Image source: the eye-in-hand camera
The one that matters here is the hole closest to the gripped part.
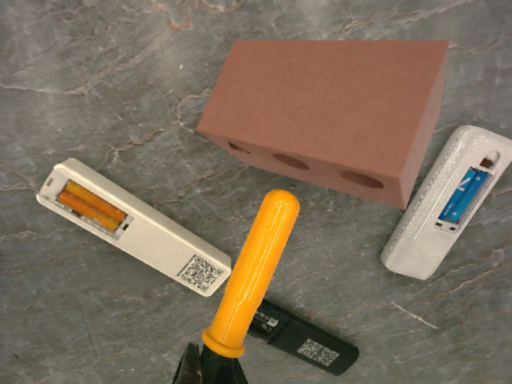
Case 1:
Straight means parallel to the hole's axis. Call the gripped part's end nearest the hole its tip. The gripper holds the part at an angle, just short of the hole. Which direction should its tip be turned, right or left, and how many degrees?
Left, 2 degrees

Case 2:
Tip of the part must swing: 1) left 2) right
1

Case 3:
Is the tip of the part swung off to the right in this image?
Yes.

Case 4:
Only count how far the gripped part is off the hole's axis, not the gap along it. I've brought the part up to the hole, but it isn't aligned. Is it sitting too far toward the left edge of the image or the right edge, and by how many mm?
The right edge, 3 mm
